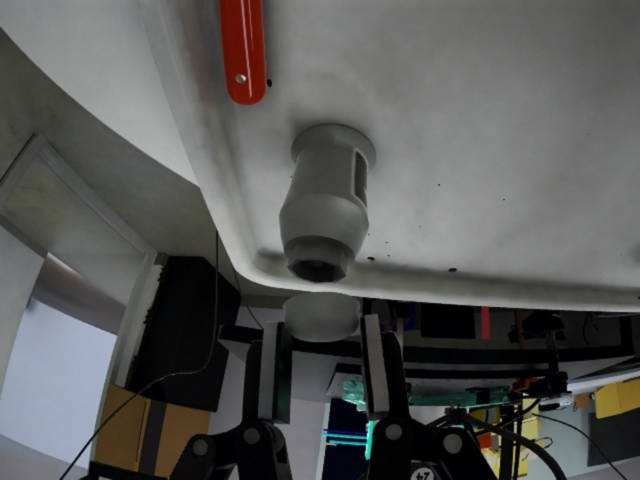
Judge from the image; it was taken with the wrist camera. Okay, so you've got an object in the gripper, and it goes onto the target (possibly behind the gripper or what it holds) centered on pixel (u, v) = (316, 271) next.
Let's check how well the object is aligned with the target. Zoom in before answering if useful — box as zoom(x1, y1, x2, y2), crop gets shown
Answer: zoom(260, 220, 400, 360)
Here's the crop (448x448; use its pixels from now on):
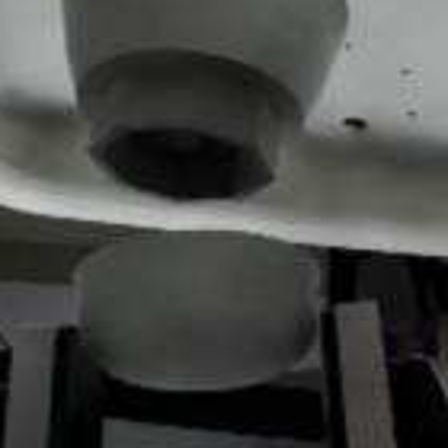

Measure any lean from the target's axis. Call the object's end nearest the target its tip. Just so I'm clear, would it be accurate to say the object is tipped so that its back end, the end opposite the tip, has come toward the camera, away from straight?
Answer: Yes

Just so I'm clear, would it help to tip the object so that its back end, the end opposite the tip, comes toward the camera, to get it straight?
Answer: No

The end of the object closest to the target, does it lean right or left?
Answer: It leans left.

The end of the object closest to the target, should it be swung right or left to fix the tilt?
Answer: It should be swung right.

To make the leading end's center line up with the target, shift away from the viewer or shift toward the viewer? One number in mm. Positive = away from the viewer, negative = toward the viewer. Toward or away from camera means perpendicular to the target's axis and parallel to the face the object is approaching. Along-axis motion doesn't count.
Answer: 0

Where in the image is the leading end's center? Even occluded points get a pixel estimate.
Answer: (197, 281)

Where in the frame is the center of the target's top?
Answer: (181, 166)

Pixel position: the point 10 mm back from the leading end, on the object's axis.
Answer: (199, 360)

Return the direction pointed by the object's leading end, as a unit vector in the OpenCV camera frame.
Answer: [-0.02, -0.82, 0.57]

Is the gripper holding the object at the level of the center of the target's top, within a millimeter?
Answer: No

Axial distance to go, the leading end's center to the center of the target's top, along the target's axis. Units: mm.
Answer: 15 mm

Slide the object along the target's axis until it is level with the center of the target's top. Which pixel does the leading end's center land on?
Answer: (211, 171)
